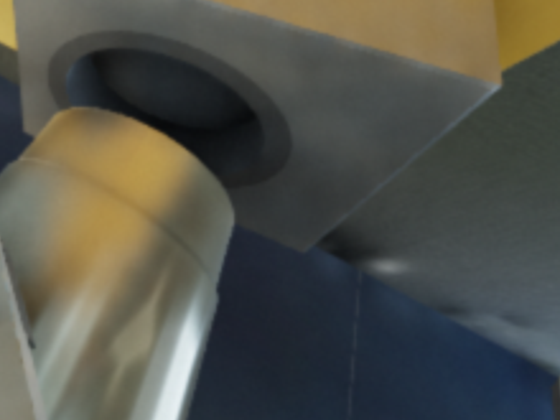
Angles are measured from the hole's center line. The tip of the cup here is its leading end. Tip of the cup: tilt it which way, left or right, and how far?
6° to the left
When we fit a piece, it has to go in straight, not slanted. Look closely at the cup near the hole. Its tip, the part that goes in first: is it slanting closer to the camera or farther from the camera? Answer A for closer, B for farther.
A
